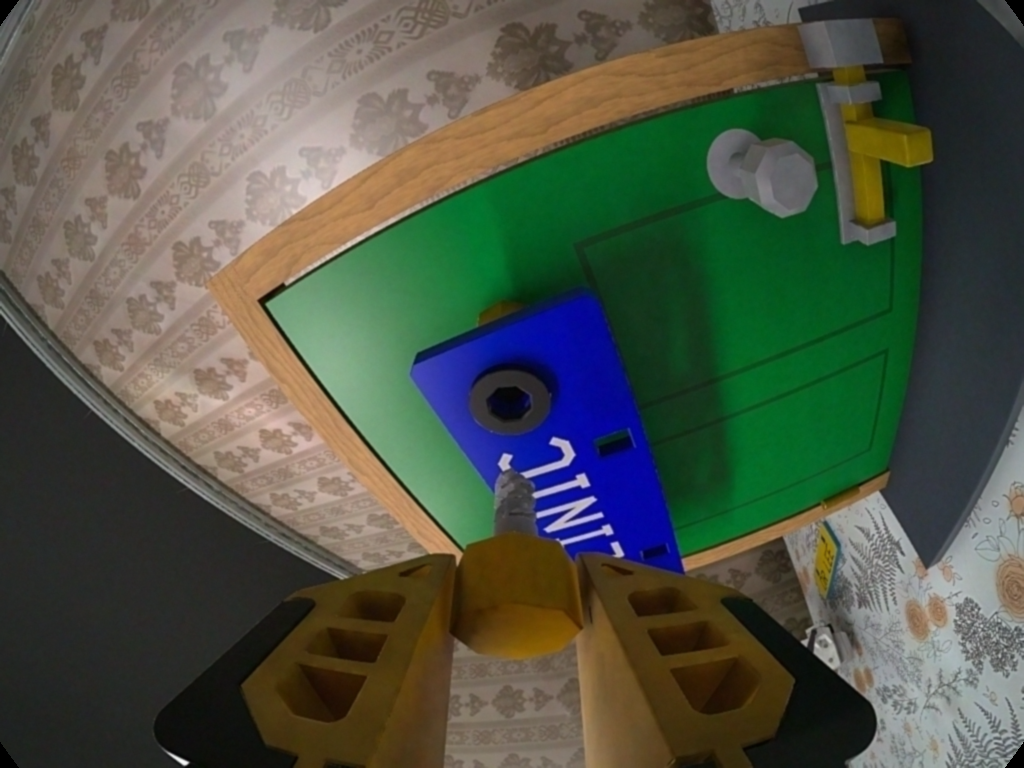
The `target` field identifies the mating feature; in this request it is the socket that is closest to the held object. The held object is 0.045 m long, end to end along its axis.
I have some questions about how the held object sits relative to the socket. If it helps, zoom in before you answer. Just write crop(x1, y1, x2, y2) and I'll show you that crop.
crop(330, 320, 620, 610)
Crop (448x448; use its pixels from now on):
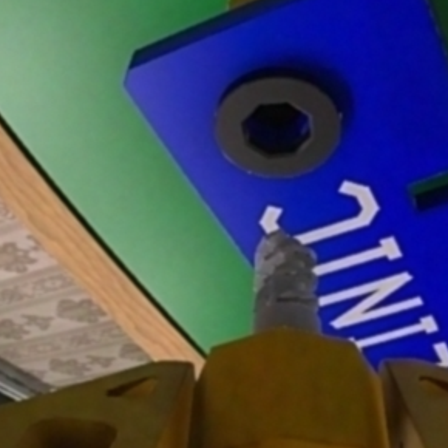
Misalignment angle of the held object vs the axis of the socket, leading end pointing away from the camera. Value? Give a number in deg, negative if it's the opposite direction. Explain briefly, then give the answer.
If it were straight, the held object would be seen about 48° from end-on
It's seen about 43° from end-on
Its tail end leans 48 - 43 = 5° toward the camera, so its leading end points away from the camera
Final answer: +5
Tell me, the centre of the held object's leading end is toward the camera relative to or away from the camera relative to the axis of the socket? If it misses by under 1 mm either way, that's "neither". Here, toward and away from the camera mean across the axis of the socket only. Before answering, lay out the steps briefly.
Leading end at (285, 247), socket at (277, 130)
Gap along the axis ≈ 21.8 mm
Pushed straight in, it lands at (285, 164)
Its miss has a component of 33.1 px away from the camera
Scale that way ≈ 4.06 px/mm
Offset = 33.1 / 4.06 = 8.2 mm
Final answer: away
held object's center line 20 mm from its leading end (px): (286, 337)
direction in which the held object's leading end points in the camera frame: [0.00, -0.50, 0.87]
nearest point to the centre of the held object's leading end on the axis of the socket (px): (277, 213)
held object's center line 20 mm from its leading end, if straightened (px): (286, 345)
